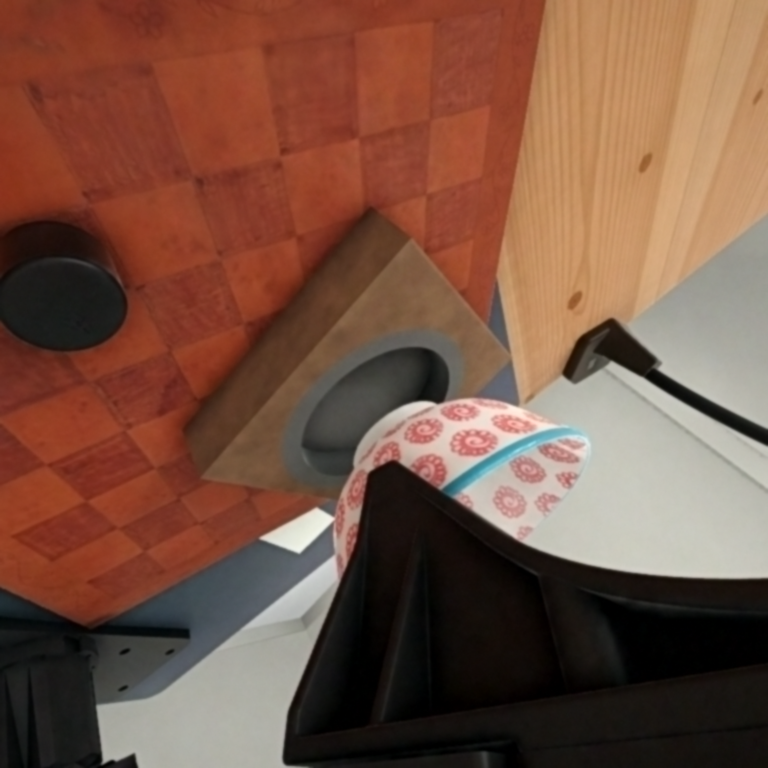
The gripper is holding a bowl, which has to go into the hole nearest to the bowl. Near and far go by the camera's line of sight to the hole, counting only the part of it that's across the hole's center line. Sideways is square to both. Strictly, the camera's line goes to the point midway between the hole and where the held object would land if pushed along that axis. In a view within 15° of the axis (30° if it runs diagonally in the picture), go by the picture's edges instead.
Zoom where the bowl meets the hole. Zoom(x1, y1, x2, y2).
zoom(180, 240, 450, 510)
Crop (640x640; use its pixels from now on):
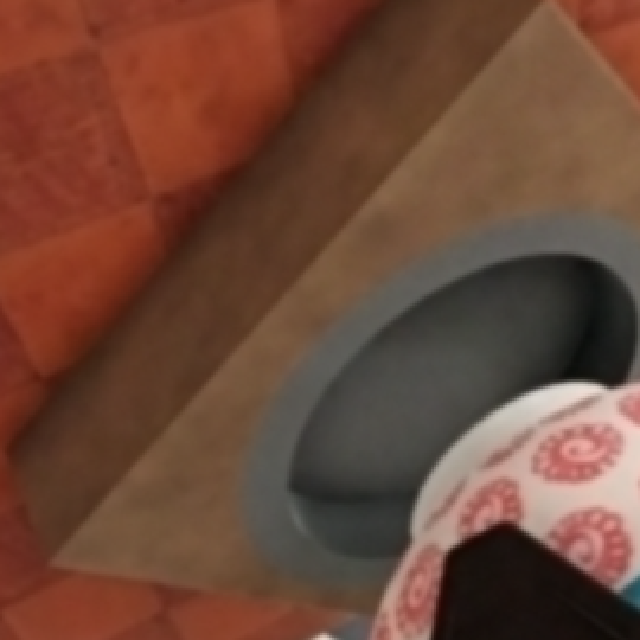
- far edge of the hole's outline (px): [533, 494]
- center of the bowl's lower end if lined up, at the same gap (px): [515, 471]
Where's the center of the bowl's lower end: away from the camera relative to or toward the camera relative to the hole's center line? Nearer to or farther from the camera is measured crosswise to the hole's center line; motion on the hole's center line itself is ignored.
away
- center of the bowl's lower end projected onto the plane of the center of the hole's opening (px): [478, 421]
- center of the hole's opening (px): [475, 419]
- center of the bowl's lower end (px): [518, 473]
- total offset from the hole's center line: 1.5 mm
